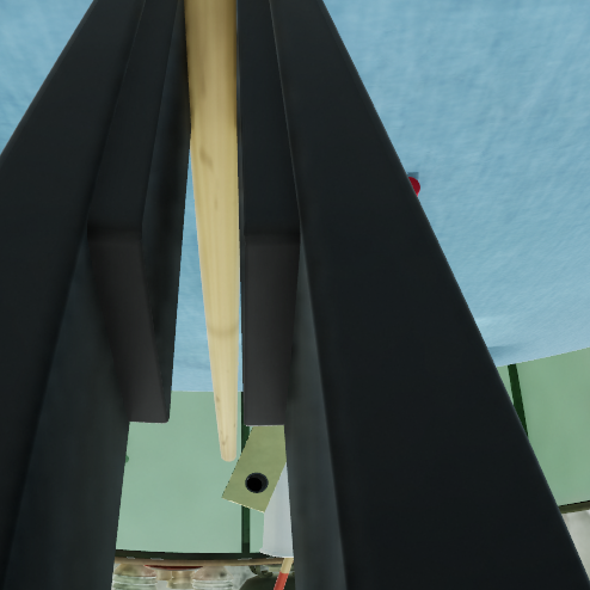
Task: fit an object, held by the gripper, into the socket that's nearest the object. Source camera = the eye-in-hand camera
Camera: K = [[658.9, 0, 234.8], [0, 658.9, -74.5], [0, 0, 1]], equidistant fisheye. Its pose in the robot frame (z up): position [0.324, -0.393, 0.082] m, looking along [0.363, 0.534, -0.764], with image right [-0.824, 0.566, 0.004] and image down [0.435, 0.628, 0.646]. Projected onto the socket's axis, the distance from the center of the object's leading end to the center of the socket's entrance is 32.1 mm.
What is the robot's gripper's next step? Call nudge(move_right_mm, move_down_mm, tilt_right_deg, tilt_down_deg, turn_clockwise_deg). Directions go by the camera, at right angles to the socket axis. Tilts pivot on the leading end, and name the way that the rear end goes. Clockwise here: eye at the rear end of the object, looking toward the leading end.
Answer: nudge(8.0, 7.1, 0, 16, 0)

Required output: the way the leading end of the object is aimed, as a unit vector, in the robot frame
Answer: [0.54, 0.80, 0.27]

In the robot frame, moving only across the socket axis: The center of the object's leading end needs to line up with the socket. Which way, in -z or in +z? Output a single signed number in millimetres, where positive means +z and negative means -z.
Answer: +7.1

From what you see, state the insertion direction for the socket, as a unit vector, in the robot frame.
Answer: [0.57, 0.82, 0.00]

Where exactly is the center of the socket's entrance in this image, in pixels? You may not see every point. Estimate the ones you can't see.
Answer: [256, 482]

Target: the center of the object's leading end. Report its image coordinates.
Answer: [228, 455]

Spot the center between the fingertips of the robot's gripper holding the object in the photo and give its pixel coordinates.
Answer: [212, 51]

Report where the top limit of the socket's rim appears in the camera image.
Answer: [256, 474]

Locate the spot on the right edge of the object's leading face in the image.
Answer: [236, 455]

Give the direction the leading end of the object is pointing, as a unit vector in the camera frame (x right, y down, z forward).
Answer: [0.01, 0.91, 0.42]

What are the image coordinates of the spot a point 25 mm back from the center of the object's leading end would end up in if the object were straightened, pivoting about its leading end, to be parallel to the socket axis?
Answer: [227, 449]

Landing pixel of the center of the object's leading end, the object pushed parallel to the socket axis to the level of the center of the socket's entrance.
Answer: [229, 462]

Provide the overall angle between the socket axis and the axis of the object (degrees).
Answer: 15.6°
